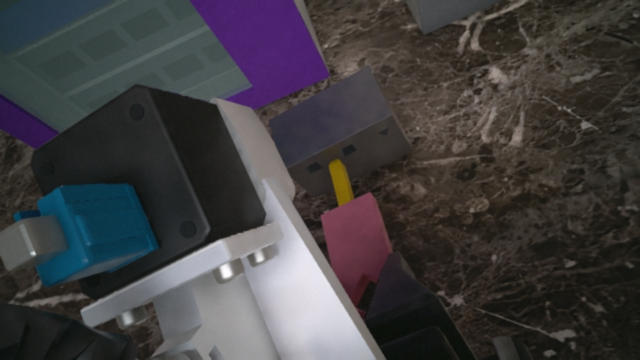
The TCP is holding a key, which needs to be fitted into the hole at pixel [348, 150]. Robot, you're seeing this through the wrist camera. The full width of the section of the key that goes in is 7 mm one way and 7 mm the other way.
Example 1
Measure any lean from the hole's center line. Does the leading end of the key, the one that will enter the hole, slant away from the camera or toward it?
away
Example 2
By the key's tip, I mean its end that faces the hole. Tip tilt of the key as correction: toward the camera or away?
As correction, the tip should be tilted 9° toward the camera.
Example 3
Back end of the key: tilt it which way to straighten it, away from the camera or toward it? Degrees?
Away from the camera, 9°
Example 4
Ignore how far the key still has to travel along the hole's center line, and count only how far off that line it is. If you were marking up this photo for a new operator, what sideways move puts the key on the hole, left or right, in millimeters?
Right, 8.5 mm
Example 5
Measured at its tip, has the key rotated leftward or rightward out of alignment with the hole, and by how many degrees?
Rightward, 3°
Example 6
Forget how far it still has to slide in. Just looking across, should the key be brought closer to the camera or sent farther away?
closer
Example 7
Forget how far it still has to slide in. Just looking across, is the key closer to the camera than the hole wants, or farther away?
farther away
